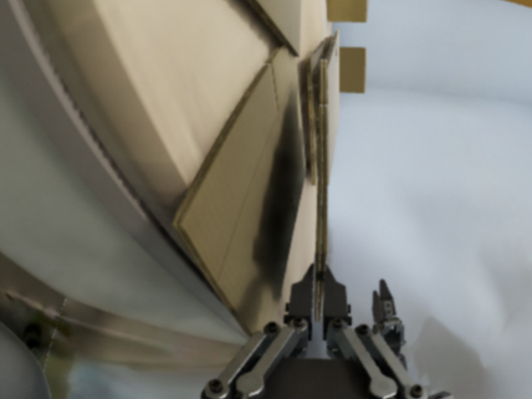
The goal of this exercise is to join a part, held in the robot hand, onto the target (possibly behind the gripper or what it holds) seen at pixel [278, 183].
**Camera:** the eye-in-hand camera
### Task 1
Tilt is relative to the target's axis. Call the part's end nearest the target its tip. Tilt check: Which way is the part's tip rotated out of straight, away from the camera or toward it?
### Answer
The tip is rotated 6° toward the camera.
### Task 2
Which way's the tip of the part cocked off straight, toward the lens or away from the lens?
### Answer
Toward
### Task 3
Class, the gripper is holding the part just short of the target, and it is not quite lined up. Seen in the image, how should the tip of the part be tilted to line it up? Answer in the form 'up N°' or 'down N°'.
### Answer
up 2°
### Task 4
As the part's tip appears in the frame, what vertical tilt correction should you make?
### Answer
Tip tilted up
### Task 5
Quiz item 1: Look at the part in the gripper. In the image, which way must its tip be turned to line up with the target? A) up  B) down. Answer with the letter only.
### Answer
A
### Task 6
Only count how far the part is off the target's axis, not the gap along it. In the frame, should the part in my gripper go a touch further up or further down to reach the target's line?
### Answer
up
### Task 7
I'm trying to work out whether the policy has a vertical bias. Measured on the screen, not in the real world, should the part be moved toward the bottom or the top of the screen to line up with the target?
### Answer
Top
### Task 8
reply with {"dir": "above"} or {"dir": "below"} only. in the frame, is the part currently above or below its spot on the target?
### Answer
{"dir": "below"}
